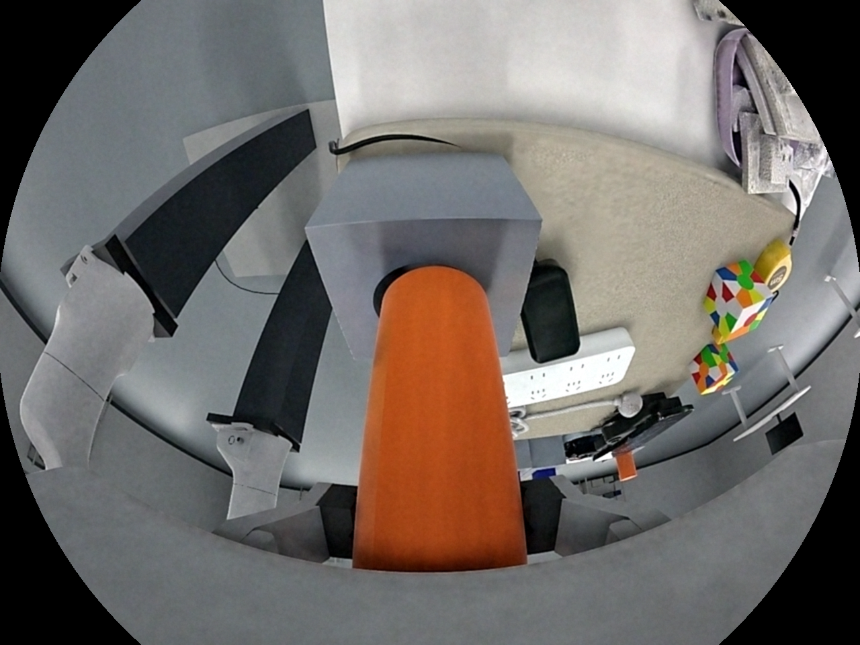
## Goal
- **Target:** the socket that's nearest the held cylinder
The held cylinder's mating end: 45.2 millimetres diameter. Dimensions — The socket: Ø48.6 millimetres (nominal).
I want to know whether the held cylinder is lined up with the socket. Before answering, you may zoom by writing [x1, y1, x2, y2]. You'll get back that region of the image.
[110, 195, 560, 645]
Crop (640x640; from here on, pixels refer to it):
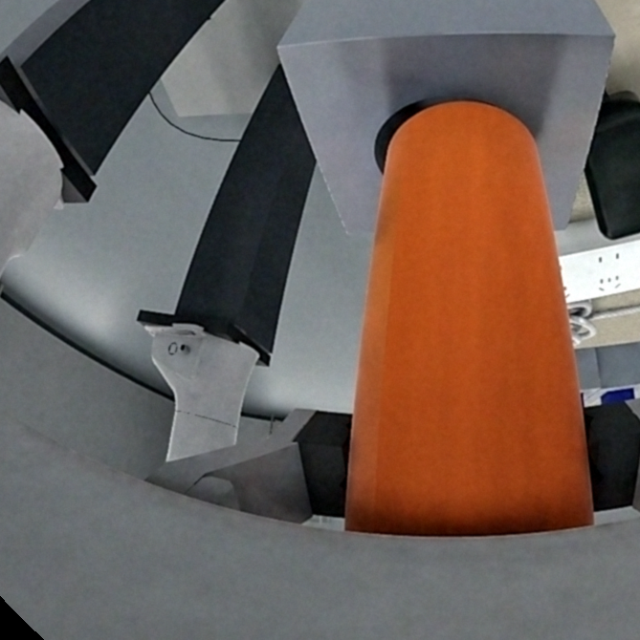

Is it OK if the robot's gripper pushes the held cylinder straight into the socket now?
No. Tilt the held cylinder's rear end 4° away from the camera, pivoting on its leading end. Shift the held cylinder 0.0035 m left and 0.0044 m away from the camera. Then push it straight in.
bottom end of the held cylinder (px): (462, 162)
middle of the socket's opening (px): (451, 156)
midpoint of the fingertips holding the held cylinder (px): (471, 439)
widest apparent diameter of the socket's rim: 153 px
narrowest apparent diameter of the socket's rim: 107 px
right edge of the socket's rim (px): (528, 155)
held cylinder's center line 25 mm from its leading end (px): (464, 227)
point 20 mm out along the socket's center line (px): (451, 205)
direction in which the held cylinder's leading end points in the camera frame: [0.00, -0.71, 0.70]
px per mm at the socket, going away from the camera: 2.2
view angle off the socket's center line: 46°

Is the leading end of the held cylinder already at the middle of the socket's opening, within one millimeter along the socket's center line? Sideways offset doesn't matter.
no
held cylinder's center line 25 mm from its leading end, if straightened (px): (464, 230)
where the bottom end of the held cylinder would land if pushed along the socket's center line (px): (462, 146)
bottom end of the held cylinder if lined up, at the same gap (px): (451, 171)
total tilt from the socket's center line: 4°
